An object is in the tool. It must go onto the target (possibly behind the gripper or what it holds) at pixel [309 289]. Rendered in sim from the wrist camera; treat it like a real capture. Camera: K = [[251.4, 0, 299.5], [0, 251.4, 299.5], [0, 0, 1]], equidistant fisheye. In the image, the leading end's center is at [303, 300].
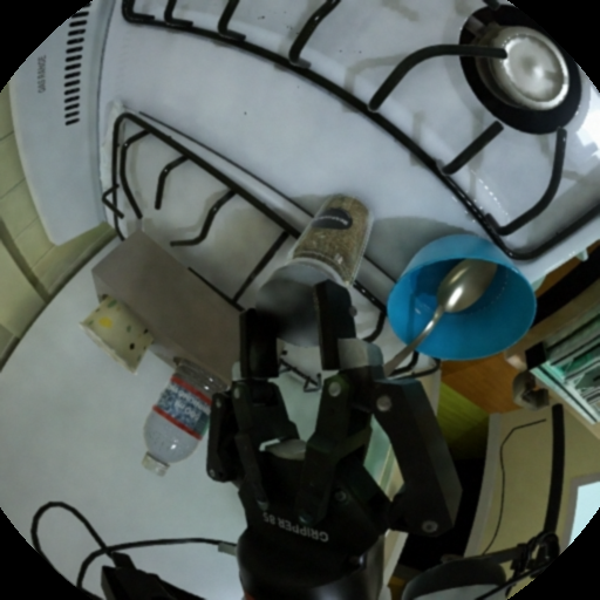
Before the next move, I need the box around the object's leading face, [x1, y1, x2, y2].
[265, 264, 344, 330]
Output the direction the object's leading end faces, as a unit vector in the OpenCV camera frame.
[0.32, -0.60, 0.73]
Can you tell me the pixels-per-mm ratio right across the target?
1.8
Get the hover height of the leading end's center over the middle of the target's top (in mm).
9
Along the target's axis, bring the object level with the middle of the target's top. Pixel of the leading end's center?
[309, 289]
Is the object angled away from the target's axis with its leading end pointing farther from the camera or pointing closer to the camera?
farther
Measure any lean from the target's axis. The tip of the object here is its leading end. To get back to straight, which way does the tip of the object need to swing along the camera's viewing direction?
Toward the camera
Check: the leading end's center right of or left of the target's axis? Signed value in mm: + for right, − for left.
0
